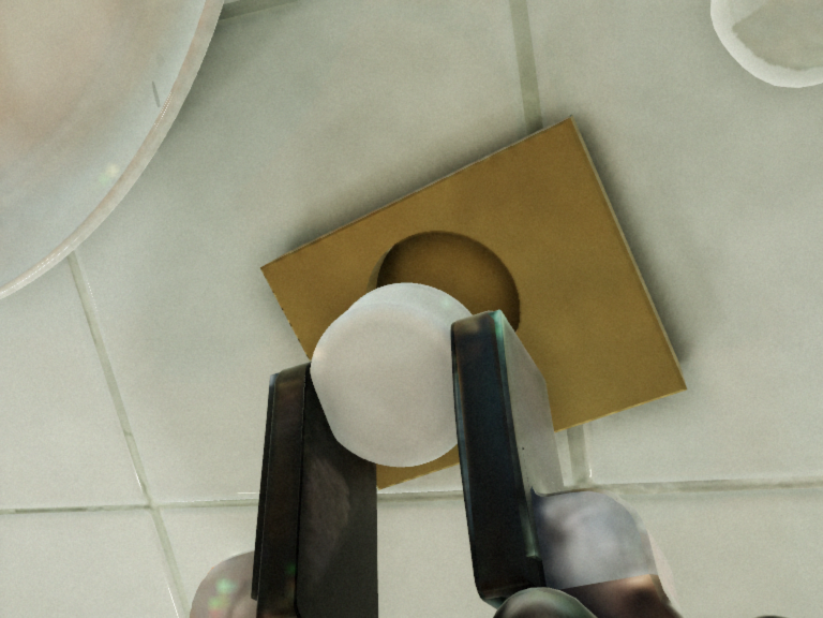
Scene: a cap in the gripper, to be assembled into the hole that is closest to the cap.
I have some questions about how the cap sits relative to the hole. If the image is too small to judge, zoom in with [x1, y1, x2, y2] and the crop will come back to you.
[340, 220, 630, 510]
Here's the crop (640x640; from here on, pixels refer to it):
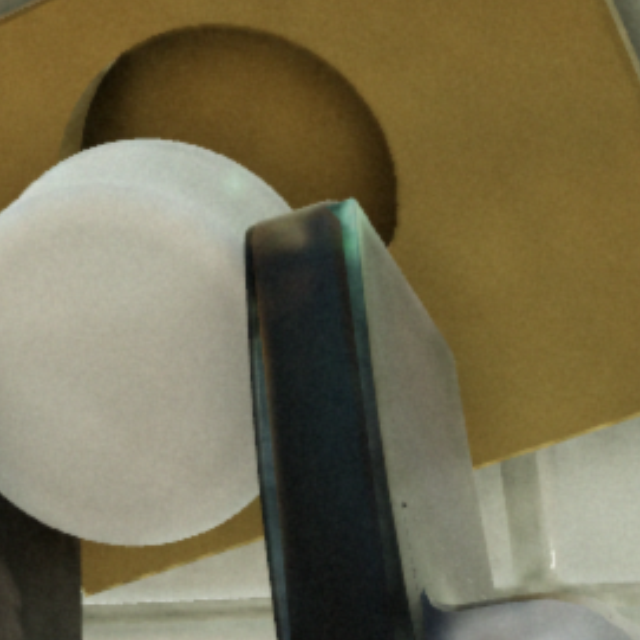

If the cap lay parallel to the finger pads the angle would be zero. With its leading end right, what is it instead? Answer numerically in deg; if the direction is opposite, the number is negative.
-1

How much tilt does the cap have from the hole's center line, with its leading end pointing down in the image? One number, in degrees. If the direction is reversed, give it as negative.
+4

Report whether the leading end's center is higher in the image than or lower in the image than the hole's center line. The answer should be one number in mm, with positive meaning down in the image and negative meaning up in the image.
+0.3

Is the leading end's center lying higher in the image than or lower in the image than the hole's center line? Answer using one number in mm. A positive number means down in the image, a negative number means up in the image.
+0.3
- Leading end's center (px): (156, 313)
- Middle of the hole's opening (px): (222, 195)
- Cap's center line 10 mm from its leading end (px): (120, 359)
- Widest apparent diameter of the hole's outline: 348 px
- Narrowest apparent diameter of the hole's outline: 324 px
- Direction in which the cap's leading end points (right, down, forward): [0.24, -0.24, 0.94]
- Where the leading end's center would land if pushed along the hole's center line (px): (229, 200)
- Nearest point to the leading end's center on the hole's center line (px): (148, 307)
